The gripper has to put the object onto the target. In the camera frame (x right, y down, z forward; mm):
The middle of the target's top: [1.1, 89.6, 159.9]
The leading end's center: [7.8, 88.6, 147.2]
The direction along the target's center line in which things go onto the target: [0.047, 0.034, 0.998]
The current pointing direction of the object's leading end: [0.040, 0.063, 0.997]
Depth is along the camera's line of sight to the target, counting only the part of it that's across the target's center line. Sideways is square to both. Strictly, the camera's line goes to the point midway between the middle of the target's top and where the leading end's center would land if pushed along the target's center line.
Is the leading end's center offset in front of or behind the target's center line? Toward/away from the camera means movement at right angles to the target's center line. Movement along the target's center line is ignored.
In front
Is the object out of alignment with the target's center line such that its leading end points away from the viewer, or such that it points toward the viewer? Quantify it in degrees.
2 degrees away
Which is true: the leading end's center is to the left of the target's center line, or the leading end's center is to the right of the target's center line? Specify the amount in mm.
7.2 mm right
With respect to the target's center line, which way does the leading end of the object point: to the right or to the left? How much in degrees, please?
0 degrees
